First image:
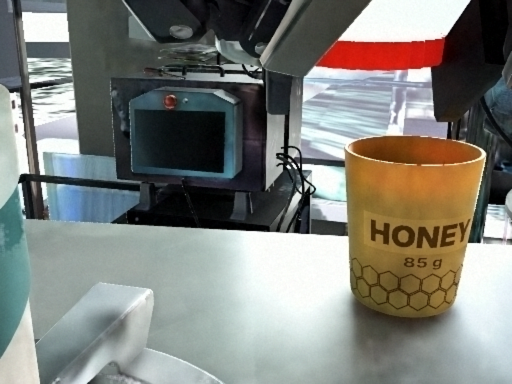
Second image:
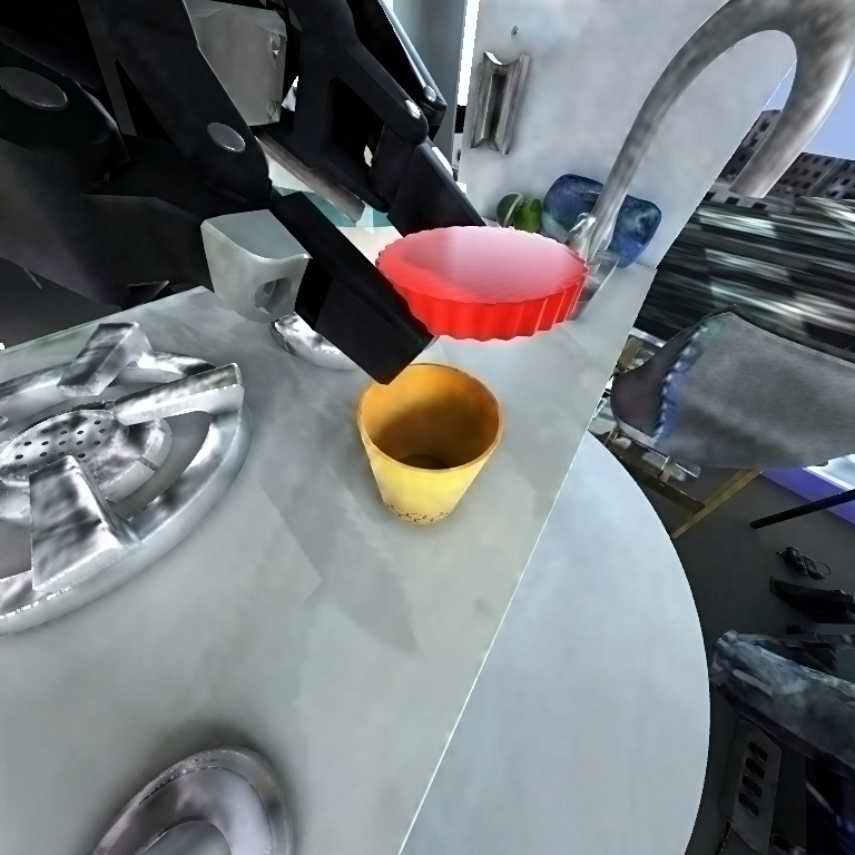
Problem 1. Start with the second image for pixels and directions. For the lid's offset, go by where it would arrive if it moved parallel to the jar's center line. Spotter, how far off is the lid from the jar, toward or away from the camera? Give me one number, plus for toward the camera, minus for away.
-18 mm

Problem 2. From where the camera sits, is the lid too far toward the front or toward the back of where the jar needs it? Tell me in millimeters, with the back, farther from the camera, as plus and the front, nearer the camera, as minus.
+18 mm

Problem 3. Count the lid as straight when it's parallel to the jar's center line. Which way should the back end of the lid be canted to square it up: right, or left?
It should be canted right.

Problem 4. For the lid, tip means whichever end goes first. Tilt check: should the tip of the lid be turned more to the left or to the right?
left

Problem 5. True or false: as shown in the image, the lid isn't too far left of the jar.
True
